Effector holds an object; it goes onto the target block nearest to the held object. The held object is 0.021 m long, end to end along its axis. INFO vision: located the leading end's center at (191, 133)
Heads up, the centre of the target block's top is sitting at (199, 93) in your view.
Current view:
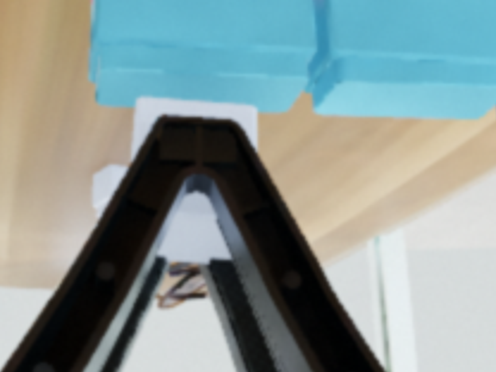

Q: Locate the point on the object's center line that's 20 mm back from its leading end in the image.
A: (187, 236)
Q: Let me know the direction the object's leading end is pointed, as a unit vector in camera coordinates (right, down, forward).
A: [0.03, -0.76, 0.64]
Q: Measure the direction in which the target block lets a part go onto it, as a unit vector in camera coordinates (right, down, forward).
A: [-0.02, -0.90, 0.44]
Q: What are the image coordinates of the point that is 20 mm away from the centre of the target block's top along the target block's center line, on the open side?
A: (202, 199)
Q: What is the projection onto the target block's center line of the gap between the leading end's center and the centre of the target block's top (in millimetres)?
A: 9.2 mm
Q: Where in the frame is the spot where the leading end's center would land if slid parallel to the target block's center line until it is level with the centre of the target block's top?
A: (190, 84)
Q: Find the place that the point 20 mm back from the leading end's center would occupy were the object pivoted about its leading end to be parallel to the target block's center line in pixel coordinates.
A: (193, 246)
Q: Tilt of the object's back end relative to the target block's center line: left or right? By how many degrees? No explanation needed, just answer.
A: left, 3 degrees
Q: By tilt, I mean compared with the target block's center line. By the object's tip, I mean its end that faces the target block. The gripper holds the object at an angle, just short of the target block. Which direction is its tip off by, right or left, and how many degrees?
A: Right, 3 degrees
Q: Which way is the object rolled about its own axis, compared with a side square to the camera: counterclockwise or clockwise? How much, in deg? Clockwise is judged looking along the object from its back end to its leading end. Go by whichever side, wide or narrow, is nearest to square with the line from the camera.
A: clockwise, 4 degrees
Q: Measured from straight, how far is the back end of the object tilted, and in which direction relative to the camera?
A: 14°, toward the camera
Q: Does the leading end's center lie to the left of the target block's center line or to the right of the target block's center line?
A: left
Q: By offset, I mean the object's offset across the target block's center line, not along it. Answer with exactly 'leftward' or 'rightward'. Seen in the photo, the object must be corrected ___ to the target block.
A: rightward
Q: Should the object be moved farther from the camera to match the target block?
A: Yes
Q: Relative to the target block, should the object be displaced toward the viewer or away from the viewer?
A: Away from the viewer
